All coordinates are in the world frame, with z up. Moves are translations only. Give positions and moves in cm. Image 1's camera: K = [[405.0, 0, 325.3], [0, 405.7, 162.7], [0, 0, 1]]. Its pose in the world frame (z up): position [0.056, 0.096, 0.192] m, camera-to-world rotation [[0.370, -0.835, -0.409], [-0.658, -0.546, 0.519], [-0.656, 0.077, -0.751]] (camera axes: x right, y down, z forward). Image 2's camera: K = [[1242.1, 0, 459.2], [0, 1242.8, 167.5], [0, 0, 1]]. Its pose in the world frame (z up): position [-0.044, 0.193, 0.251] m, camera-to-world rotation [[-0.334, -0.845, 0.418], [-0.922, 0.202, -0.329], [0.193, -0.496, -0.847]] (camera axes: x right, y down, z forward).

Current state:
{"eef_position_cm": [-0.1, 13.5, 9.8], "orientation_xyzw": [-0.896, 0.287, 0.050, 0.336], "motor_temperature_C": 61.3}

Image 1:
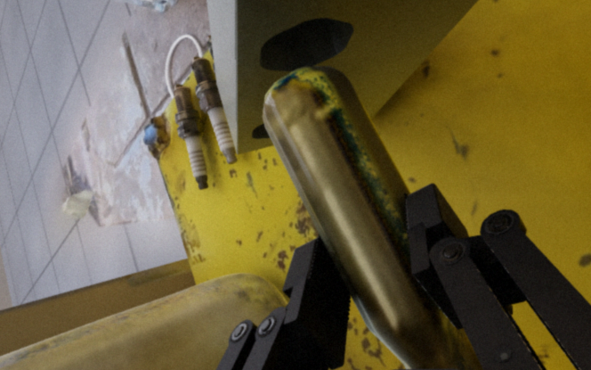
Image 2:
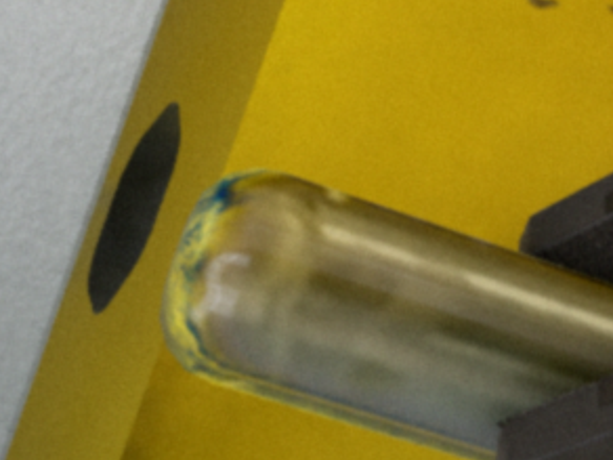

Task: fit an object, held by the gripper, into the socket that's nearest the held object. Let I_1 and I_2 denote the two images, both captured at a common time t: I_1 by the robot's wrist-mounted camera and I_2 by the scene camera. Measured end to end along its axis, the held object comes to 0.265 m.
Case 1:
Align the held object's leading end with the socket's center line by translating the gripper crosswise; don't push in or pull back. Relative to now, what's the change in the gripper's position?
[0.5, -0.3, -0.3]
